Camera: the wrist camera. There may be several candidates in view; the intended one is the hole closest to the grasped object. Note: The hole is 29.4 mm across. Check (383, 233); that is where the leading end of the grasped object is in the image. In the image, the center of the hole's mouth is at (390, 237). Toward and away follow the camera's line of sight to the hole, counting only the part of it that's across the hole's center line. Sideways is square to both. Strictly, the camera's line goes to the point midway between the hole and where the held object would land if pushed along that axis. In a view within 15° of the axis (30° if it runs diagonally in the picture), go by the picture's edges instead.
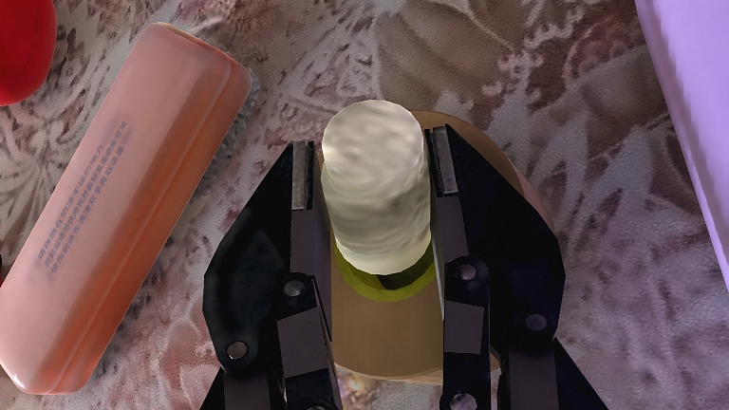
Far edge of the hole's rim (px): (350, 215)
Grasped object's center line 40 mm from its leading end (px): (373, 147)
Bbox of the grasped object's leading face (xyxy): [336, 192, 431, 277]
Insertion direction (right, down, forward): [0.46, 0.27, 0.85]
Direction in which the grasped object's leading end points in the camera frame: [0.08, 0.51, 0.86]
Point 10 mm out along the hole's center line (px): (374, 228)
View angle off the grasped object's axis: 28°
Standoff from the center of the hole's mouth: 5.2 mm
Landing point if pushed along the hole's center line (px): (391, 237)
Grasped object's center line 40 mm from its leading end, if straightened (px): (303, 190)

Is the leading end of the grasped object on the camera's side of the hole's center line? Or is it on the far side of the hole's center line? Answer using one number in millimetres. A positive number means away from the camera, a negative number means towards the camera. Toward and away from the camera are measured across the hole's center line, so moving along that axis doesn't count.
-0.4

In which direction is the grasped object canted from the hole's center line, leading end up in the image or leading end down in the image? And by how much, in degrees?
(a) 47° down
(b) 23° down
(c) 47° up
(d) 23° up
b

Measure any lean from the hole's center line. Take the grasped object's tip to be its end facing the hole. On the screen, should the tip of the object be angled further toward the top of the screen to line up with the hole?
Yes

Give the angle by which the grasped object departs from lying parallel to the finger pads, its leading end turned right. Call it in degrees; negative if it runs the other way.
0

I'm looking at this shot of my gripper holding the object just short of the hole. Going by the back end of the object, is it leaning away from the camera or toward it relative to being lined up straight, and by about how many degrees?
Toward the camera, 13°
